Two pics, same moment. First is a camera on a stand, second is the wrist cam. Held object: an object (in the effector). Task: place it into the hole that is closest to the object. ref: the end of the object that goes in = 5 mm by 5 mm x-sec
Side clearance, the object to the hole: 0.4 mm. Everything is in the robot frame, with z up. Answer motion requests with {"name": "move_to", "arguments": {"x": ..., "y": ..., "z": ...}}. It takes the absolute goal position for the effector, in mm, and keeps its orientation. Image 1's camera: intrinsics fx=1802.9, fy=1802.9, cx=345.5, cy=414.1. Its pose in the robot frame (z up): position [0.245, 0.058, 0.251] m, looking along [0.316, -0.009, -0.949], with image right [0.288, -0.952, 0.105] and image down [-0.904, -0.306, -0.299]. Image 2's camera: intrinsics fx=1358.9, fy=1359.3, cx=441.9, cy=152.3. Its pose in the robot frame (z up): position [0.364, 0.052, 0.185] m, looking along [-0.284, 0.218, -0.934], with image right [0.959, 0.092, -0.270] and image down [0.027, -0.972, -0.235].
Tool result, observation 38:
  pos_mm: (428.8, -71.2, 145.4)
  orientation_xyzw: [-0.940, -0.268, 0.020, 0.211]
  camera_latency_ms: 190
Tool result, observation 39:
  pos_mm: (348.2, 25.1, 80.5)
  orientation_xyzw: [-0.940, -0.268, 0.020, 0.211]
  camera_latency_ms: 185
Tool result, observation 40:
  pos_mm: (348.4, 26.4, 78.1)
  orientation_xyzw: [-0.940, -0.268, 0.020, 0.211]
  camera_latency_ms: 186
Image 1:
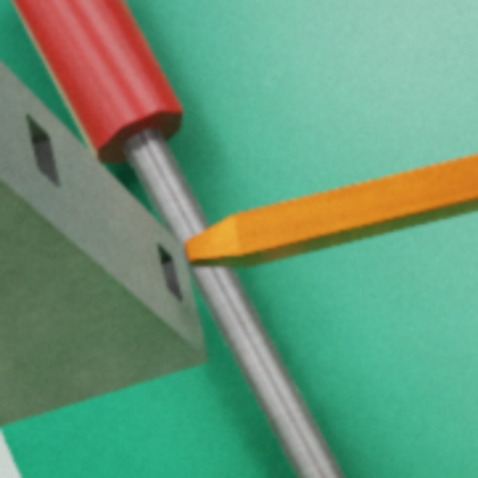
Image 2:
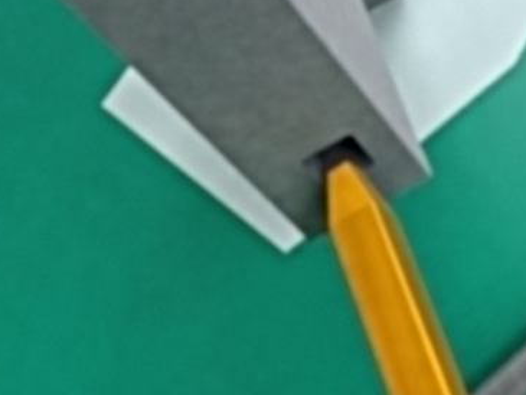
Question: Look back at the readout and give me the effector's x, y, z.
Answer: (348.4, 26.4, 78.1)
